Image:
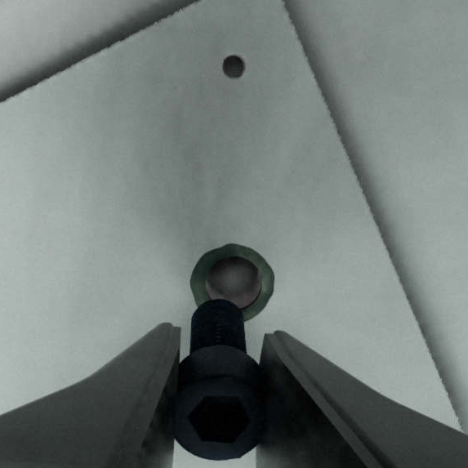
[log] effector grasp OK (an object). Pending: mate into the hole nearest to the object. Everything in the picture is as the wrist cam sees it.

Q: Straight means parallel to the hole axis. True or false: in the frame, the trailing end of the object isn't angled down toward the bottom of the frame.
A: False
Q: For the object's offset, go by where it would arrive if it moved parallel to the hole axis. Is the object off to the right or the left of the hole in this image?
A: The left
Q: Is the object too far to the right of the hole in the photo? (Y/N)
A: N
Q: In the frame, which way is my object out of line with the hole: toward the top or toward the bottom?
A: bottom
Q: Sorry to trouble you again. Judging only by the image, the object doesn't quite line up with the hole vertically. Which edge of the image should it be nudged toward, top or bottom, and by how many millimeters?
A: Top, 4.5 mm
